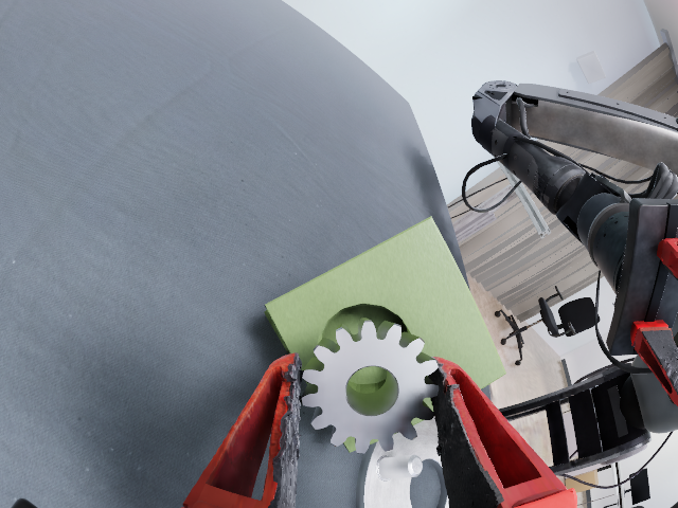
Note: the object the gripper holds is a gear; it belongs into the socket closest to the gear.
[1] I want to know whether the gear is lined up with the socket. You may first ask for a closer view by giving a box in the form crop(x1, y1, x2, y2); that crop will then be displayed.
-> crop(240, 250, 460, 470)
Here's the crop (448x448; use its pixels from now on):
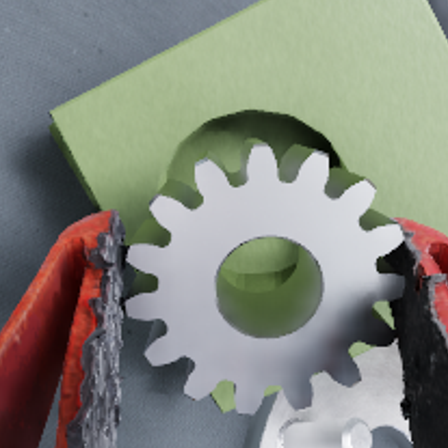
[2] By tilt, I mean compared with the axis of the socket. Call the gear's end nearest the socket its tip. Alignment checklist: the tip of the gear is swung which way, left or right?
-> left
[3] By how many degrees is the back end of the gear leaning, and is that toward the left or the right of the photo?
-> 3.6°, toward the right.
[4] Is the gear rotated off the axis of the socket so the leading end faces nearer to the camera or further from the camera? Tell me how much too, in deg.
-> further, 7.1°
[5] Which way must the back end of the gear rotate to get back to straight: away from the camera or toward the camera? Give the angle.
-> Away from the camera, 7.1°
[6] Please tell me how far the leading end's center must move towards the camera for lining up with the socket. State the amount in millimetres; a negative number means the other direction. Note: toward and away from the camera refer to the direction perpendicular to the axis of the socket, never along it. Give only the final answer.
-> 2.3
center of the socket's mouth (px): (254, 207)
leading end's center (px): (257, 252)
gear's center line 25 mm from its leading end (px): (268, 287)
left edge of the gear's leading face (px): (140, 252)
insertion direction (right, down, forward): [0.09, 0.05, 0.99]
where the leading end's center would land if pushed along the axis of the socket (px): (257, 216)
